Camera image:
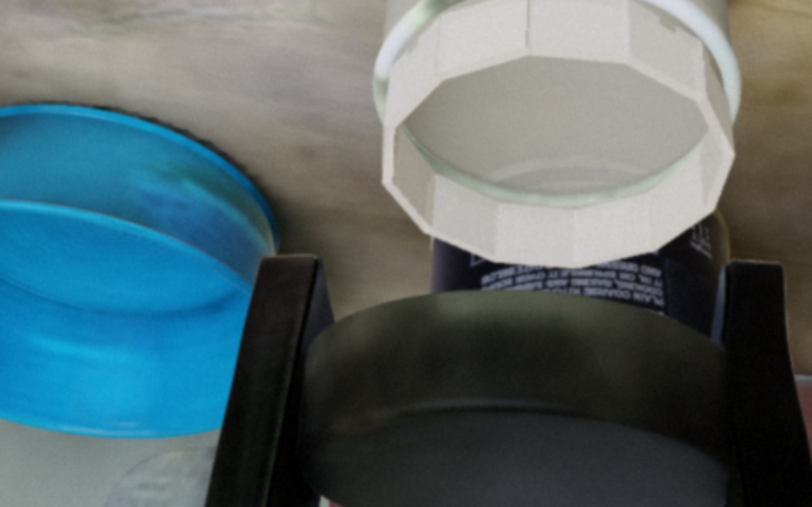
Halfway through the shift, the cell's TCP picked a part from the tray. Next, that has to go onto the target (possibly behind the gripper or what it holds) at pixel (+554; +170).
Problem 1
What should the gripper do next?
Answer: Tilt the part's back end 7 degrees nearer to the camera, pivoting on its leading end. Move the part 4.0 mm to the right and 8.4 mm nearer to the camera. Then slide it straight on.
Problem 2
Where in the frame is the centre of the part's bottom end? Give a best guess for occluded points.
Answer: [518, 377]
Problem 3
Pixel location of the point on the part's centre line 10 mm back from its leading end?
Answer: [516, 459]
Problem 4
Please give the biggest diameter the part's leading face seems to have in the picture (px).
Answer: 430 px
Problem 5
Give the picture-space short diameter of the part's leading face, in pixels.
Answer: 161 px
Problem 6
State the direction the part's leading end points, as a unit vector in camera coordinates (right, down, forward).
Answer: [0.03, -0.86, 0.52]
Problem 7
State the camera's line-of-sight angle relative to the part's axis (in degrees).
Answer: 68 degrees
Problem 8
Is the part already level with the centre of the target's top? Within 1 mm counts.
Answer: No
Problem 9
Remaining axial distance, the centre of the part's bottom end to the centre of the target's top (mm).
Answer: 25.3 mm
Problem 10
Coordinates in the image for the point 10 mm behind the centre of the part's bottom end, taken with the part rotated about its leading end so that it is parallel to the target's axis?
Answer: [516, 455]
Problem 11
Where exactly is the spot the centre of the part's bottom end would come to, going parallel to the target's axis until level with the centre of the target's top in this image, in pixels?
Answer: [523, 208]
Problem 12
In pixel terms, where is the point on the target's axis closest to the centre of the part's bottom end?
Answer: [553, 342]
